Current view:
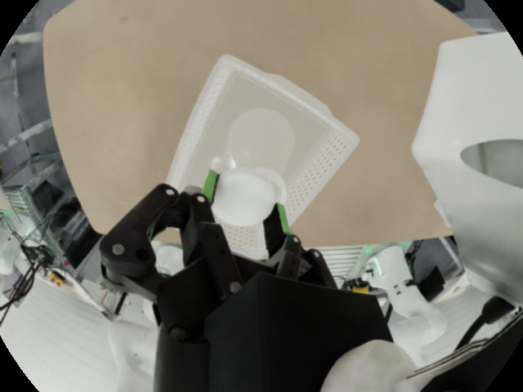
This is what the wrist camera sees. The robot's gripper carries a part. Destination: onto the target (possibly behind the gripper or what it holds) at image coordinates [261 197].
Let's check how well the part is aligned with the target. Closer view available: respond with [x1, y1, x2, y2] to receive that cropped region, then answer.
[190, 90, 330, 230]
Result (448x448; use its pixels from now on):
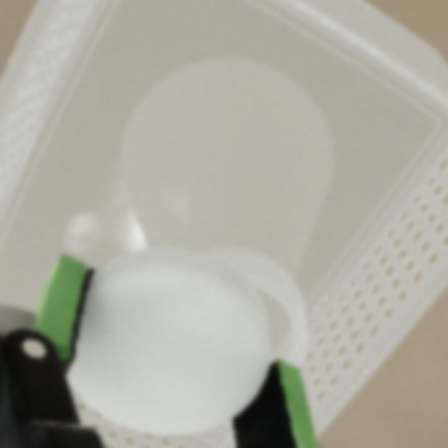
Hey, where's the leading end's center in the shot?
(168, 332)
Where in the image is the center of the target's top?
(228, 342)
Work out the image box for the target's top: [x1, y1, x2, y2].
[147, 269, 309, 403]
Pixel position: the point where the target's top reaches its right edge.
(309, 346)
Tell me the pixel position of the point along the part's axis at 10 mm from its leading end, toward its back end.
(166, 355)
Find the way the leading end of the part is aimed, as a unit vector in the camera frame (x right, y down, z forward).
[-0.03, -0.60, 0.80]
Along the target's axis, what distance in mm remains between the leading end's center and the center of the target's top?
6.7 mm
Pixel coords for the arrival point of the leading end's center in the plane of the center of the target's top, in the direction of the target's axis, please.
(170, 318)
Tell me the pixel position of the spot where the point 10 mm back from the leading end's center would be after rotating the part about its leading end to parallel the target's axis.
(165, 353)
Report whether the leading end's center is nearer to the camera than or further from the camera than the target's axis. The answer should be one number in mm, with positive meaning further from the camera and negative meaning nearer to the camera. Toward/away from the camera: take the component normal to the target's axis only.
-6.6
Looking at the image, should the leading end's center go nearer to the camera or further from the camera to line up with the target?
further
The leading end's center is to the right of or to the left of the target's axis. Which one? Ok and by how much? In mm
16.5 mm left
